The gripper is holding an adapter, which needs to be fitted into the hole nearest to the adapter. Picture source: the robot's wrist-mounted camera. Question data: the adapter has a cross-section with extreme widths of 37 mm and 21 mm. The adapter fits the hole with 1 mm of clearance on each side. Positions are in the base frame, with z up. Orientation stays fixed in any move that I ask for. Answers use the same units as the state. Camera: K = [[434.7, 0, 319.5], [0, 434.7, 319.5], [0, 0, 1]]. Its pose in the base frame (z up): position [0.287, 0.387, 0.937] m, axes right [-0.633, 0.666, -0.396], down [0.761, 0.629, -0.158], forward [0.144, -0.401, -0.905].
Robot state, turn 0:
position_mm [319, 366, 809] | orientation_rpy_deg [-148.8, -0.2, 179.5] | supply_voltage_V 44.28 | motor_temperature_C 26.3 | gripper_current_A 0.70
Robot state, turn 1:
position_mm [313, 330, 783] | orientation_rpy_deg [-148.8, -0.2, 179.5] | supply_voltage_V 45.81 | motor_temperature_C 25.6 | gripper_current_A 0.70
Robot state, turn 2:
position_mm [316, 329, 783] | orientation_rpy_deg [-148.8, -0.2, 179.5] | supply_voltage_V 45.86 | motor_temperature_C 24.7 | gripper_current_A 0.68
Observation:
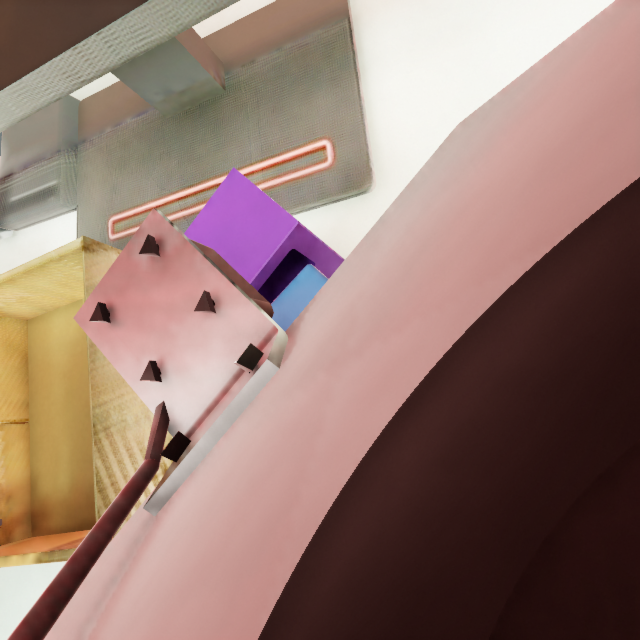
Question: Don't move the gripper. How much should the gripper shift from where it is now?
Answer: [0, 0, 0]
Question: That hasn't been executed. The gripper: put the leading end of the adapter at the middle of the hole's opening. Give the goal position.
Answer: [316, 323, 783]
